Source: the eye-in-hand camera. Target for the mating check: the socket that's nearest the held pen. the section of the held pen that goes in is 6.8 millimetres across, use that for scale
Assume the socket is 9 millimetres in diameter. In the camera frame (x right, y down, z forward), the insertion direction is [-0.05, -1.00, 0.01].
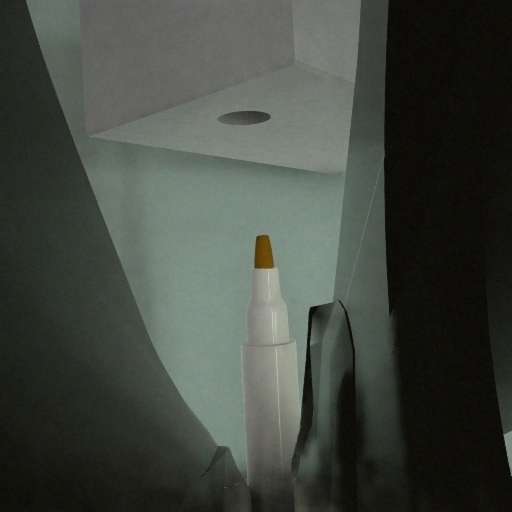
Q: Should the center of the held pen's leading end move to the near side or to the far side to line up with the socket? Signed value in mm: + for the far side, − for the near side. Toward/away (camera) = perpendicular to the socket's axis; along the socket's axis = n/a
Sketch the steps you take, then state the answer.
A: Leading end at (262, 235), socket at (244, 118)
Gap along the axis ≈ 19.8 mm
Pushed straight in, it lands at (255, 113)
Its miss has a component of 4.3 px to the near side
Scale that way ≈ 1.62 px/mm
Offset = 4.3 / 1.62 = 2.7 mm
=> 2.7

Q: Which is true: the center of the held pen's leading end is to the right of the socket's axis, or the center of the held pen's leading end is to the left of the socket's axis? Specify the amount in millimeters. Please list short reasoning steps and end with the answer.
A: Leading end at (262, 235), socket at (244, 118)
Gap along the axis ≈ 19.8 mm
Pushed straight in, it lands at (255, 113)
Its miss has a component of 12.0 px right
Scale that way ≈ 6.07 px/mm
Offset = 12.0 / 6.07 = 2.0 mm
=> 2.0 mm right

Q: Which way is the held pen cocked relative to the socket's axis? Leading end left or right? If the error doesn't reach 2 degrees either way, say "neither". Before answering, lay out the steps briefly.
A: Leading end at (262, 235)
30 mm back along its center line: (272, 419)
If it were straight, that would be at (272, 420)
The difference has a component of 0.4 px left
At about 6.17 px/mm, that's 0.4 / 6.17 = 0.1 mm
Its rear end leans asin(0.1 / 30) = 0° that way
=> neither

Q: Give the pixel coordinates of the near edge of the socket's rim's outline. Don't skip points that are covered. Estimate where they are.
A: (243, 110)

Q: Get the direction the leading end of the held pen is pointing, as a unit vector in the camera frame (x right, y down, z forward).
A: [-0.05, -1.00, -0.01]
